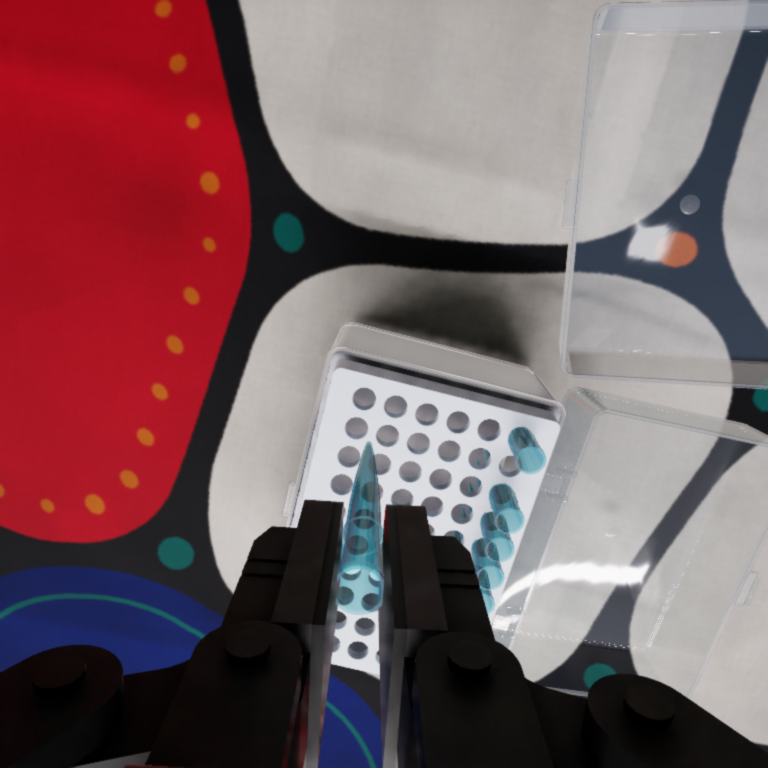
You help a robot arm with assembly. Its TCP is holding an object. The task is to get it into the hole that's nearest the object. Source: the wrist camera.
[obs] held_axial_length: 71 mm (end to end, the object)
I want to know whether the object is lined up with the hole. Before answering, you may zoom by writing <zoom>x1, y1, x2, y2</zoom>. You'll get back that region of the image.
<zoom>310, 340, 480, 510</zoom>
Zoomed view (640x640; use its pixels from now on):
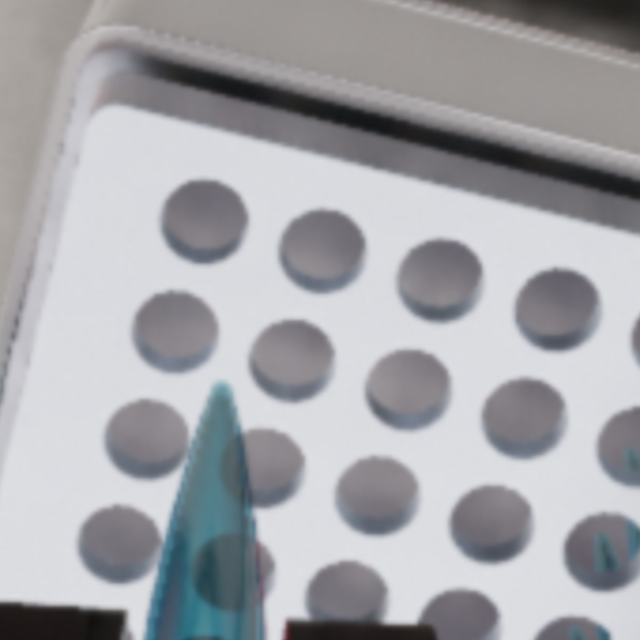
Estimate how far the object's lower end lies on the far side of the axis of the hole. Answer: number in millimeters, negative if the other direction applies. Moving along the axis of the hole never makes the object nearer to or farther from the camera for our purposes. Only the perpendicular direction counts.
-1.7
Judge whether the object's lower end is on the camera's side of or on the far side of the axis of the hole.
Camera's side
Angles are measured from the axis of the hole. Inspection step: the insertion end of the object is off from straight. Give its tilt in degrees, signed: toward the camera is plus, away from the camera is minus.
-2°
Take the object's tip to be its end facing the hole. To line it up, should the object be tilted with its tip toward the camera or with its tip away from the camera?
Tilt it 2° with its tip toward the camera.
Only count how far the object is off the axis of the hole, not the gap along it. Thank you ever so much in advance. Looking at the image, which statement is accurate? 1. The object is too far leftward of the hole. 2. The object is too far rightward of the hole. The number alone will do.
2
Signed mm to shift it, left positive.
3.0 mm
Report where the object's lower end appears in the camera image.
(221, 390)
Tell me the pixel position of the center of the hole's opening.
(204, 221)
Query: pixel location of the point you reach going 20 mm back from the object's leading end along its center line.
(214, 498)
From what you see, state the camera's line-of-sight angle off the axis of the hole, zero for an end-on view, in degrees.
18
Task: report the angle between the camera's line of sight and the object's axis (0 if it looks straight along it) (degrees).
20
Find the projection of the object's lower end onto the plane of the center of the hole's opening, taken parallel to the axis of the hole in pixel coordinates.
(241, 206)
